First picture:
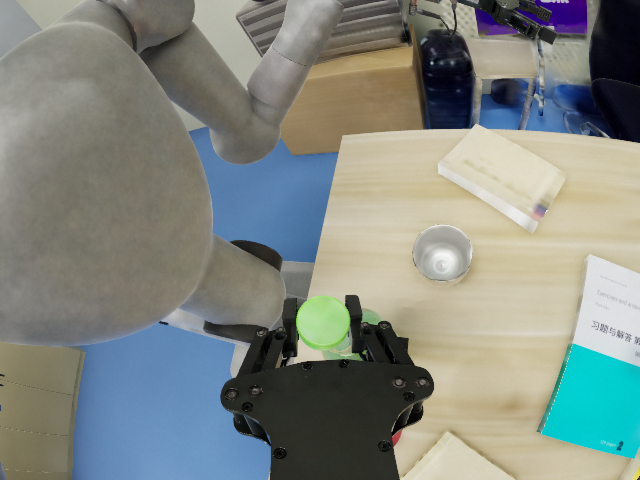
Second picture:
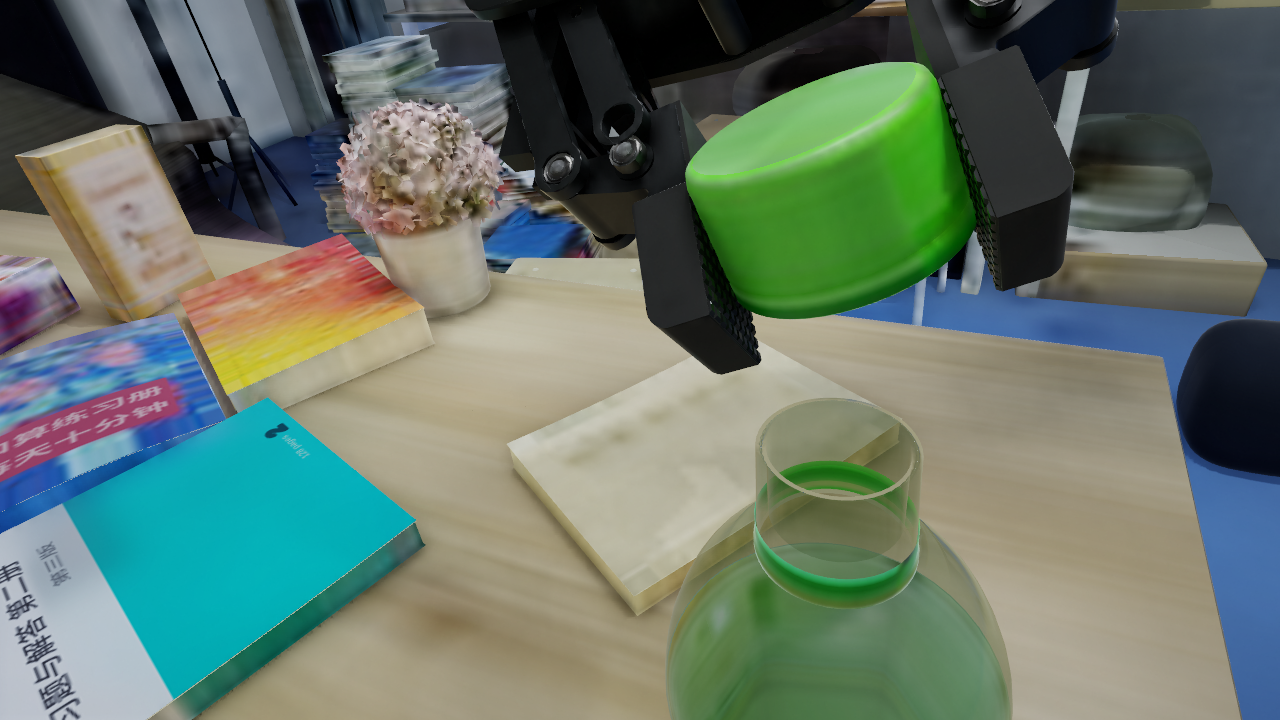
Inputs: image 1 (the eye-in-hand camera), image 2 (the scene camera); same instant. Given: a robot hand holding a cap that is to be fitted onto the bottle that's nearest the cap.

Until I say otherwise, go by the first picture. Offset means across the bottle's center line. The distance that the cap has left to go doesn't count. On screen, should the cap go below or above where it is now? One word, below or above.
below
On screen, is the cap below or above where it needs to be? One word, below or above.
above
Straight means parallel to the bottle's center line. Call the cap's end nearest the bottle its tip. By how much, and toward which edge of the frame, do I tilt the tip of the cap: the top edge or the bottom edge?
10° toward the top edge
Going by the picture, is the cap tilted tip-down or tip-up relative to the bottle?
tip-down
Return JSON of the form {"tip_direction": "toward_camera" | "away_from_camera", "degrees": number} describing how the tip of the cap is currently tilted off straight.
{"tip_direction": "away_from_camera", "degrees": 18}
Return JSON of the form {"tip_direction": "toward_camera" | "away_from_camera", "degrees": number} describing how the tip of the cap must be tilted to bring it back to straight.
{"tip_direction": "toward_camera", "degrees": 18}
